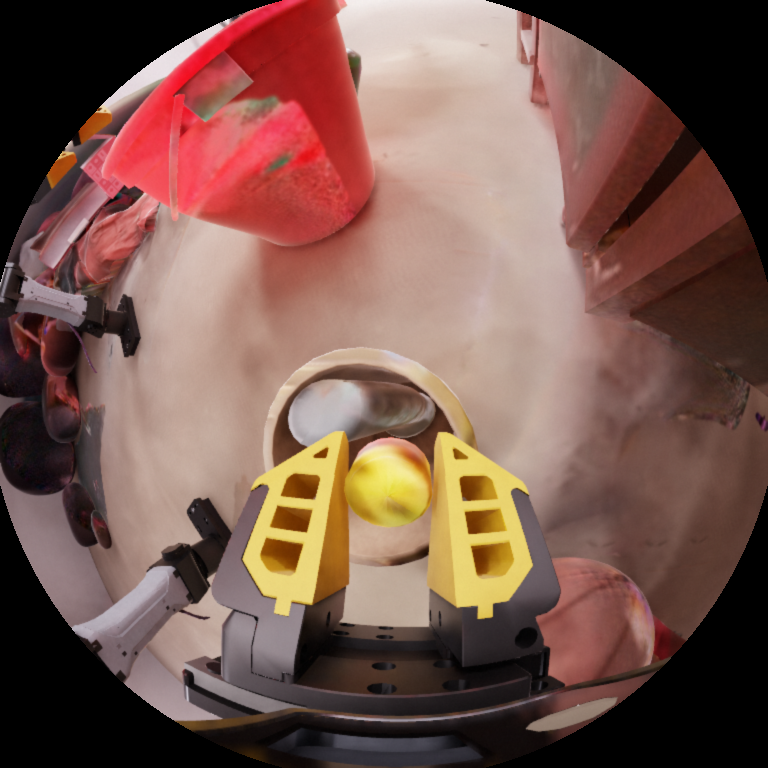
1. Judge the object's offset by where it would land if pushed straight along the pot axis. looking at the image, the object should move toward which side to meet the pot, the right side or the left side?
the left side
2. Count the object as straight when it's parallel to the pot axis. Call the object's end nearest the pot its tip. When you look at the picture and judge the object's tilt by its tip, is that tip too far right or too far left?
The tip is too far left.
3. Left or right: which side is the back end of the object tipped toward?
Right
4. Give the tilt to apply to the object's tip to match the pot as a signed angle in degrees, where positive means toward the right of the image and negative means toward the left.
+10°
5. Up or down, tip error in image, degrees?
Up 8°
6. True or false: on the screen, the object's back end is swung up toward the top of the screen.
False
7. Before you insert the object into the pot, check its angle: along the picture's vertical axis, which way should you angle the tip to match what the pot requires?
Down
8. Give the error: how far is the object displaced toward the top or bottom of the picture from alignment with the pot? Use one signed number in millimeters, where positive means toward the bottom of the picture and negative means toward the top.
-10.1 mm
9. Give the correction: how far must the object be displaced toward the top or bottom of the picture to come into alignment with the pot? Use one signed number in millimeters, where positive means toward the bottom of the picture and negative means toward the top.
+10.1 mm
